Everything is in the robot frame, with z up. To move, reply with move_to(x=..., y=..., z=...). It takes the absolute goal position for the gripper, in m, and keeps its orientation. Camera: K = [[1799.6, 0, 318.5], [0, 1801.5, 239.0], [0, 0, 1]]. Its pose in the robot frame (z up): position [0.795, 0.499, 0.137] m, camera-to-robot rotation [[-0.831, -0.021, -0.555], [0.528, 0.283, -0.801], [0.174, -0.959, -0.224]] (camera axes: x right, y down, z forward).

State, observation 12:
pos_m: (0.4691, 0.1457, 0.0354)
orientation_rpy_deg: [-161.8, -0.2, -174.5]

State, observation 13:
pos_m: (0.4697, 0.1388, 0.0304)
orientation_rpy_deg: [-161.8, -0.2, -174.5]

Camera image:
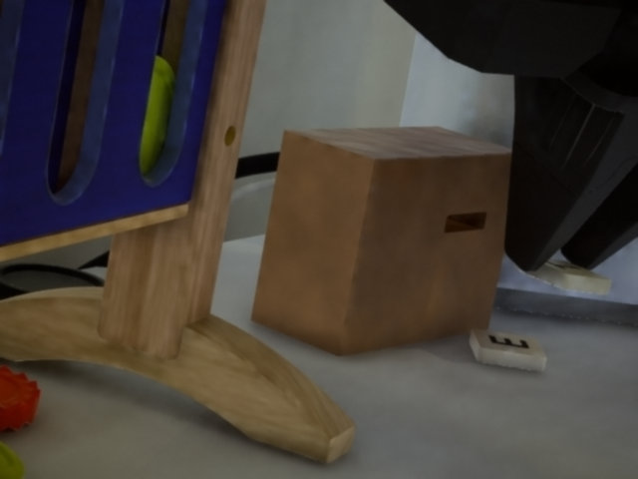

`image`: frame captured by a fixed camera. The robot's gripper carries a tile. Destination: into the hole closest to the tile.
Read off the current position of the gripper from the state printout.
(0.4697, 0.1388, 0.0304)
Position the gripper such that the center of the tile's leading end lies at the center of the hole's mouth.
move_to(x=0.4793, y=0.1158, z=0.0357)
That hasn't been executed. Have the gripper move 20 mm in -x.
move_to(x=0.4497, y=0.1388, z=0.0304)
